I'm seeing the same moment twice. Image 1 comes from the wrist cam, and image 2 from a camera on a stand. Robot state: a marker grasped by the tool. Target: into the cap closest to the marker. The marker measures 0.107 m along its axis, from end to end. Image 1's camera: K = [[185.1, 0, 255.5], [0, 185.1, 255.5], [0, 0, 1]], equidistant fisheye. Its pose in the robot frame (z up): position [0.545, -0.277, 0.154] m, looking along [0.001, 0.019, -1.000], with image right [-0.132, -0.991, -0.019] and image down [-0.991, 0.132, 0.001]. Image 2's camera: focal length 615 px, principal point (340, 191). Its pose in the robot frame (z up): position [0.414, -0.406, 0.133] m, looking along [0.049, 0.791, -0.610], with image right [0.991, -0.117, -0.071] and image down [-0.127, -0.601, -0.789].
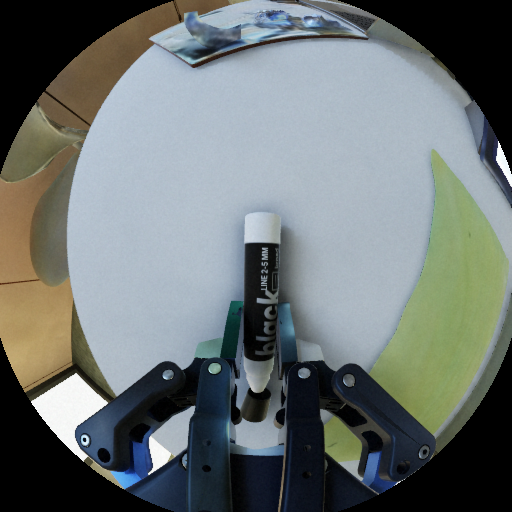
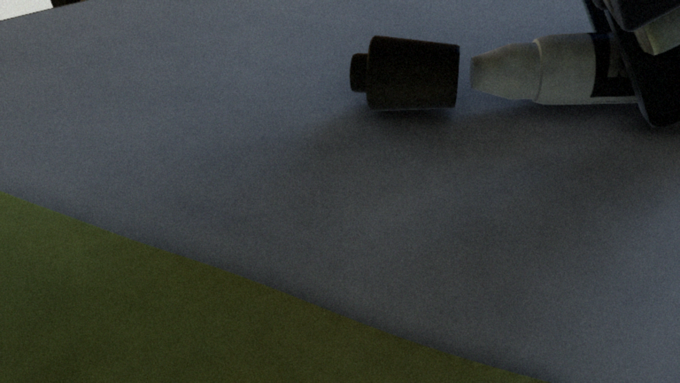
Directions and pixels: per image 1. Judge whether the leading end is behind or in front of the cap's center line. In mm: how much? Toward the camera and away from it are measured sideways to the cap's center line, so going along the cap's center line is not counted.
In front, 0.6 mm
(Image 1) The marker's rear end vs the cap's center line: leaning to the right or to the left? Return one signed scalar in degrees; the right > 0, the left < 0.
-9
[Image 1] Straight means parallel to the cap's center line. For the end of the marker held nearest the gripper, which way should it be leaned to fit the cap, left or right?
right
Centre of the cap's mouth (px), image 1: (259, 392)
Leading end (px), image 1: (257, 388)
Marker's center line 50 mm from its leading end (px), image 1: (260, 320)
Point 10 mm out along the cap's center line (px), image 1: (262, 382)
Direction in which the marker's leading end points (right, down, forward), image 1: [-0.02, 1.00, -0.01]
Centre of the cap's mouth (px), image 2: (457, 76)
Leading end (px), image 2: (471, 73)
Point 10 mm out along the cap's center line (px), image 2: (496, 78)
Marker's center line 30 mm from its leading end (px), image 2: (589, 68)
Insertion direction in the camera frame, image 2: [-0.98, -0.08, 0.20]
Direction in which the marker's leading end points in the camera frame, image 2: [-1.00, 0.03, 0.07]
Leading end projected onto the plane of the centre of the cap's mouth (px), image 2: (457, 72)
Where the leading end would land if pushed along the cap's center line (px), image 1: (256, 392)
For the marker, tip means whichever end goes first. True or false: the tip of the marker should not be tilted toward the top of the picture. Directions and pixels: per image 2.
False
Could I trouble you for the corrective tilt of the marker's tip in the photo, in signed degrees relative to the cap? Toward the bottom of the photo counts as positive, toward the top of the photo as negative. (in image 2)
-4°
